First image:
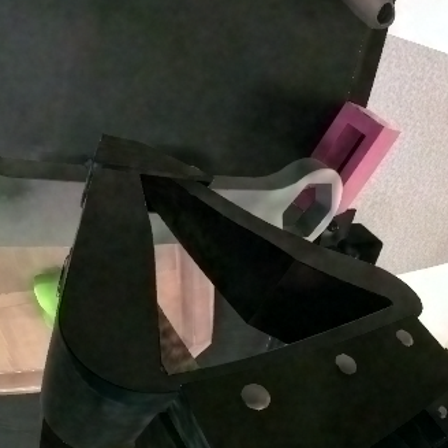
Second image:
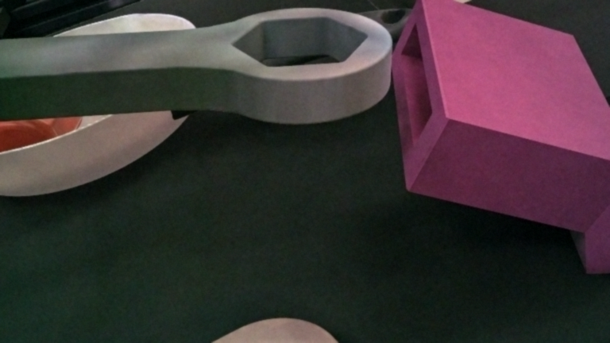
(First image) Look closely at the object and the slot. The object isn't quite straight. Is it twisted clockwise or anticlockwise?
anticlockwise

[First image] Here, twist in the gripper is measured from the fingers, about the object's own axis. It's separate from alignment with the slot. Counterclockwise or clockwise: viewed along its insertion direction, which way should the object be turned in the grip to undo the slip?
It should be turned clockwise in the grip.

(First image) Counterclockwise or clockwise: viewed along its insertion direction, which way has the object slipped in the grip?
It has slipped counterclockwise in the grip.

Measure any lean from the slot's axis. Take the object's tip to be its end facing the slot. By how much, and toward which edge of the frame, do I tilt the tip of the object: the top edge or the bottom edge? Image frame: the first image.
7.5° toward the top edge

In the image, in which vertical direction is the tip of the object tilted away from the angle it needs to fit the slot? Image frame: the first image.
Down

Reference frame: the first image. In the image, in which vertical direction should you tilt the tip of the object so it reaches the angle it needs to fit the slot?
Up

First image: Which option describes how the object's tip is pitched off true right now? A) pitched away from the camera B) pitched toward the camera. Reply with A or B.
B

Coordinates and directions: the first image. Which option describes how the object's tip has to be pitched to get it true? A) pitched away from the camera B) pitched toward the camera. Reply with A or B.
A

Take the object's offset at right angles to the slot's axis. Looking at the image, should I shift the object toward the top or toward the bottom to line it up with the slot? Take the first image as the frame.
Shift it toward the top of the image.

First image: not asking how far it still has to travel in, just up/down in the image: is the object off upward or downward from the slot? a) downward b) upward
a
